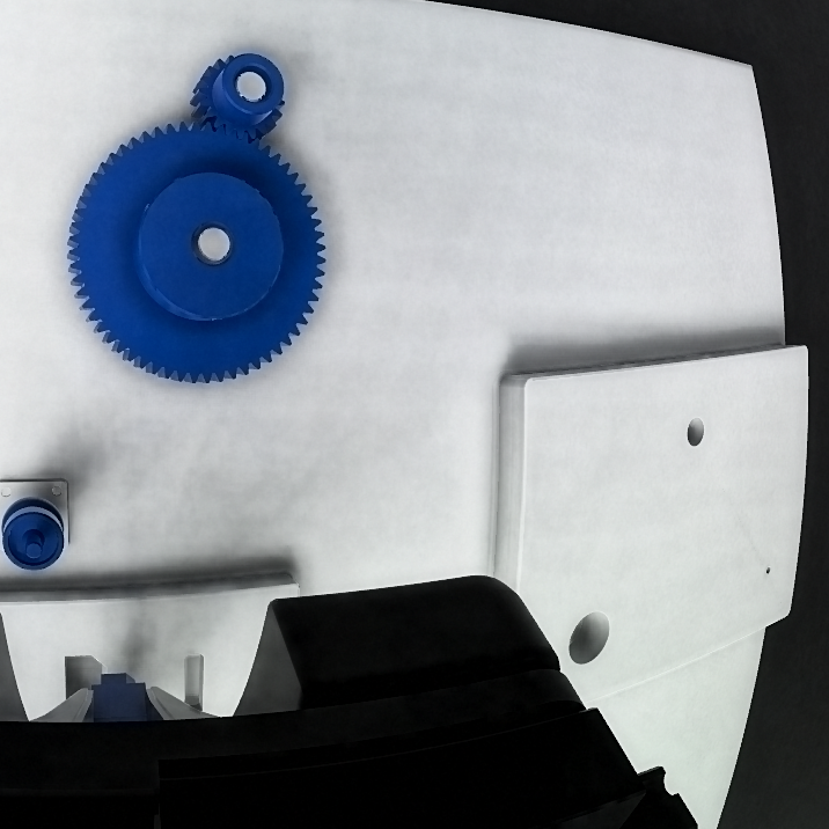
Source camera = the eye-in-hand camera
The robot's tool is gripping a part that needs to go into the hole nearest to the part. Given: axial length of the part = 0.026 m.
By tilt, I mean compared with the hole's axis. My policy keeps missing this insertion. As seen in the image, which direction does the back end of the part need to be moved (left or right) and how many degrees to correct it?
Right, 6 degrees

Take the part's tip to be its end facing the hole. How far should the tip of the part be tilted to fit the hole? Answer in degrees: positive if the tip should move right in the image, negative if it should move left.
-6°

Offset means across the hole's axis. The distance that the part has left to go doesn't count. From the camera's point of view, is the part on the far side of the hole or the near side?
The far side

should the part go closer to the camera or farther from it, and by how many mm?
closer to the camera, 1.7 mm

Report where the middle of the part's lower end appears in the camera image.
(119, 703)

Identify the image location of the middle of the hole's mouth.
(86, 688)

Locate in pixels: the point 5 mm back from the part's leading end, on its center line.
(119, 712)

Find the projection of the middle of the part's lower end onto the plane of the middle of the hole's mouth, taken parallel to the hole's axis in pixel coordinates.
(115, 688)
